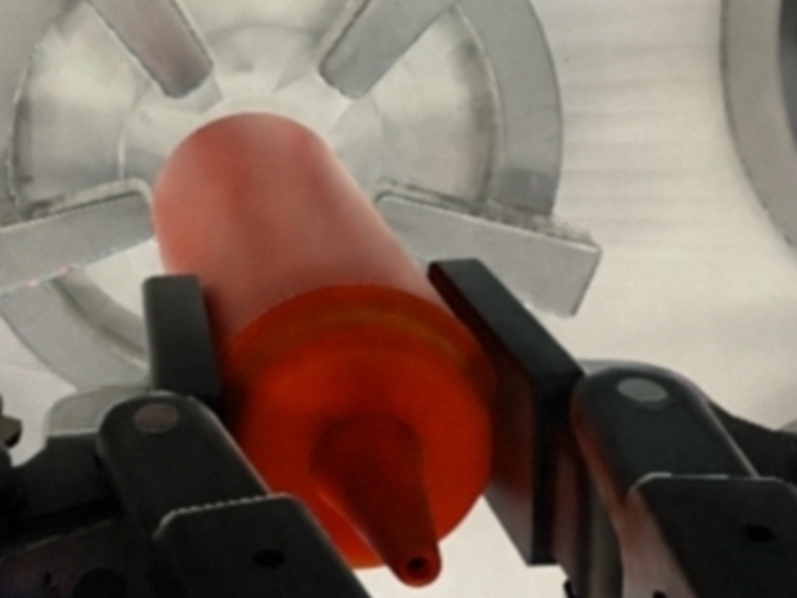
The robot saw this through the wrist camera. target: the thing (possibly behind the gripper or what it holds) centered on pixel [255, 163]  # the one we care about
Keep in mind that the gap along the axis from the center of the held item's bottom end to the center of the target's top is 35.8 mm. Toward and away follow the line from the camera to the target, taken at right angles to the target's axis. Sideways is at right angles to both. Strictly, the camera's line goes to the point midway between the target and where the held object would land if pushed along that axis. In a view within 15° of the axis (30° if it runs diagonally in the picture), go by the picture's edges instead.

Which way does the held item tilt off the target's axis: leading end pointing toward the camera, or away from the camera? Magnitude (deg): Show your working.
Leading end at (249, 205)
50 mm back along its center line: (296, 311)
If it were straight, that would be at (296, 318)
The difference has a component of 6.3 px toward the camera
At about 6.51 px/mm, that's 6.3 / 6.51 = 1.0 mm
Its back end leans asin(1.0 / 50) = 1° that way, so its leading end points away from the camera
So: away, 1°
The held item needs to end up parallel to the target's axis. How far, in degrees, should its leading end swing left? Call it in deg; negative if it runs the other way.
0
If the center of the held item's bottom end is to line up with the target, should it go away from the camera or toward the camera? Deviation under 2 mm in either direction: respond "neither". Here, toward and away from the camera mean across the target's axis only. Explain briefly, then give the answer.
Leading end at (249, 205), target at (255, 163)
Gap along the axis ≈ 35.8 mm
Pushed straight on, it lands at (226, 149)
Its miss has a component of 24.2 px toward the camera
Scale that way ≈ 4.54 px/mm
Offset = 24.2 / 4.54 = 5.3 mm
So: away
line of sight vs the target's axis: 19°
